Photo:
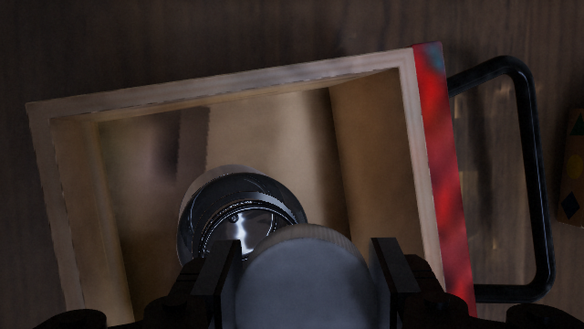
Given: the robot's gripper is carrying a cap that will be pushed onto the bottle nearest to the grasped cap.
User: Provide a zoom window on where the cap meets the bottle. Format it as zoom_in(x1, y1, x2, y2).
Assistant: zoom_in(140, 29, 440, 329)
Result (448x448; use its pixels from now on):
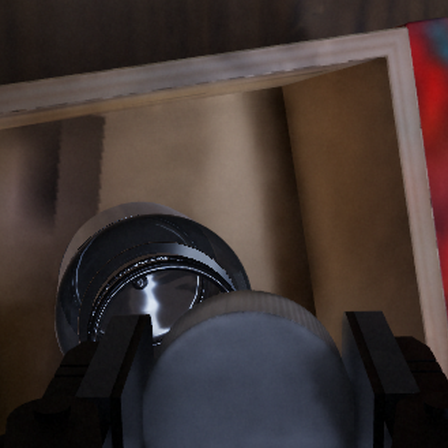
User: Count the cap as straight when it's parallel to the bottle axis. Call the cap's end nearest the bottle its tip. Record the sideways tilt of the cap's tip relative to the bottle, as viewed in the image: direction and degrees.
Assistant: Right, 12°
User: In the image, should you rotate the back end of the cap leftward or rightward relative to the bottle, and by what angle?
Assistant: Rightward, 12°
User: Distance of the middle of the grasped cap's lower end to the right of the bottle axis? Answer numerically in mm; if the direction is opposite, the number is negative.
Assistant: 13
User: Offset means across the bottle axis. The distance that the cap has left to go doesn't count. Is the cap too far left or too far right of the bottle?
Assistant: right
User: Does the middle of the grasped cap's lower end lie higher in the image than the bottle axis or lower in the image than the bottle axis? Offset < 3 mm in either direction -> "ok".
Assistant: Lower
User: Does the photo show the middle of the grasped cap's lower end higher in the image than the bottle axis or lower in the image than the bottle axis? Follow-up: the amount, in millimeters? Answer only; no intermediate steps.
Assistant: Lower, 6 mm
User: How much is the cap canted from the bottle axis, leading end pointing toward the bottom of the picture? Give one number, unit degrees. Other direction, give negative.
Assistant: -1
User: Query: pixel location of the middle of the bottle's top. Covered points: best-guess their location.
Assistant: (171, 342)
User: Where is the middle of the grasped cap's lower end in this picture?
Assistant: (247, 385)
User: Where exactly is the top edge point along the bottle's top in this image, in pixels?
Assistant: (170, 259)
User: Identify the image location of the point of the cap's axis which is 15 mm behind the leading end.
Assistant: (247, 412)
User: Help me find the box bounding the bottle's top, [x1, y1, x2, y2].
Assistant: [87, 260, 251, 423]
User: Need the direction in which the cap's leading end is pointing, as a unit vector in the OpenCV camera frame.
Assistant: [0.02, -0.09, 1.00]
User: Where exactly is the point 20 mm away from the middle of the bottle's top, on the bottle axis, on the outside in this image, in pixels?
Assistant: (184, 367)
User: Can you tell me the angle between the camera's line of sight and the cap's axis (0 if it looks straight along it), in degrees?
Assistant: 17 deg
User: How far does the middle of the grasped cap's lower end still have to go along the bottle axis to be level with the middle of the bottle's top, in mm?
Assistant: Hard to tell when looking along the axis: about 5 to 23 mm. A side view would help.
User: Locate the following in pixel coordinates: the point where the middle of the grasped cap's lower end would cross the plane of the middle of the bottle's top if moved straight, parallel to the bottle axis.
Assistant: (235, 369)
